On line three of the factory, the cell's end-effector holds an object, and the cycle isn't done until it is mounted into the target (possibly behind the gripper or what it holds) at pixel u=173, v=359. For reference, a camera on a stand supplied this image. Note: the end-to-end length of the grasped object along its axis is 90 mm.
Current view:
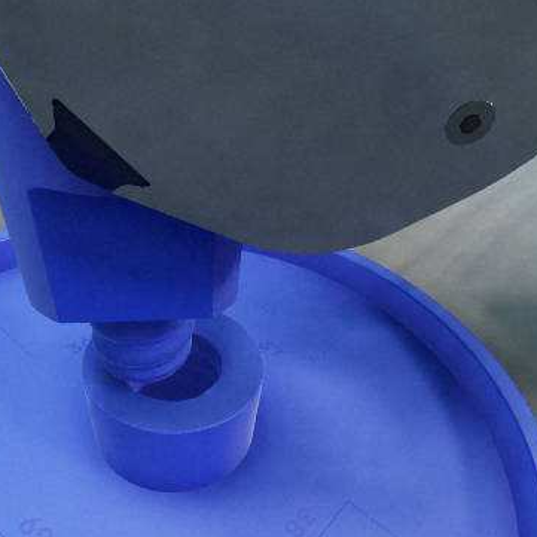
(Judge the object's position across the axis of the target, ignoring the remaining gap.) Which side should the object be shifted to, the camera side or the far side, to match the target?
The far side, 1.2 mm.
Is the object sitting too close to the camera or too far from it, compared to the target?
Too close
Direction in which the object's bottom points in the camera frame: [-0.09, 0.69, 0.72]
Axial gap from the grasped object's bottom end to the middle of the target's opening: 1.7 mm
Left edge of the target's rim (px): [118, 362]
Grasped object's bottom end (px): [144, 359]
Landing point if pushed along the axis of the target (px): [144, 364]
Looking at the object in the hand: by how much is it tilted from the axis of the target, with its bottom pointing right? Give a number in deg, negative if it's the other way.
0
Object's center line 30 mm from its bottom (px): [133, 244]
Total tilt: 1 degree
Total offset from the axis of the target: 7.0 mm
